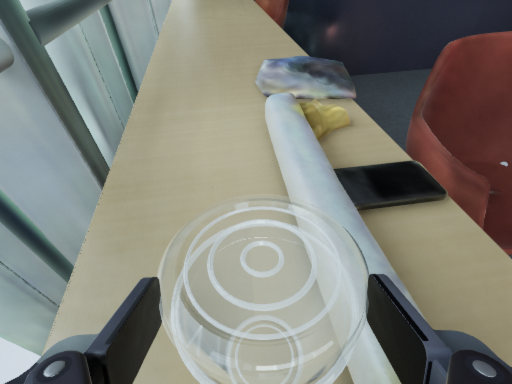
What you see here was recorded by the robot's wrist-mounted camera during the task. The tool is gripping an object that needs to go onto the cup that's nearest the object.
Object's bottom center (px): (262, 268)
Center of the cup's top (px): (264, 290)
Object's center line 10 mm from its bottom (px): (262, 255)
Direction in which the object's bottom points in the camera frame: [0.02, 0.79, 0.61]
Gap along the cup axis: 13.7 mm
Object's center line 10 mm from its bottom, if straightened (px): (262, 257)
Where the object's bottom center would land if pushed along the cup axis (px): (262, 282)
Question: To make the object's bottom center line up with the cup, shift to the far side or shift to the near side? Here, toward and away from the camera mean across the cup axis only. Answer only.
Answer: Near side
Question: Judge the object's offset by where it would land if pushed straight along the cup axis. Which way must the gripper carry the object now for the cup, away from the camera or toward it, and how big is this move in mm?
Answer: Toward the camera, 4.4 mm.
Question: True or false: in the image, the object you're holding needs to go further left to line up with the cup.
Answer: False
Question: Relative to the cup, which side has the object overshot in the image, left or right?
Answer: Left
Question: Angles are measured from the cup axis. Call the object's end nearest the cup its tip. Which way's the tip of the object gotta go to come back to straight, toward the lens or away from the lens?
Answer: Away
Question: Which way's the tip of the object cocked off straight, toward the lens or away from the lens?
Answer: Toward
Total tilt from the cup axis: 6°
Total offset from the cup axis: 4.5 mm
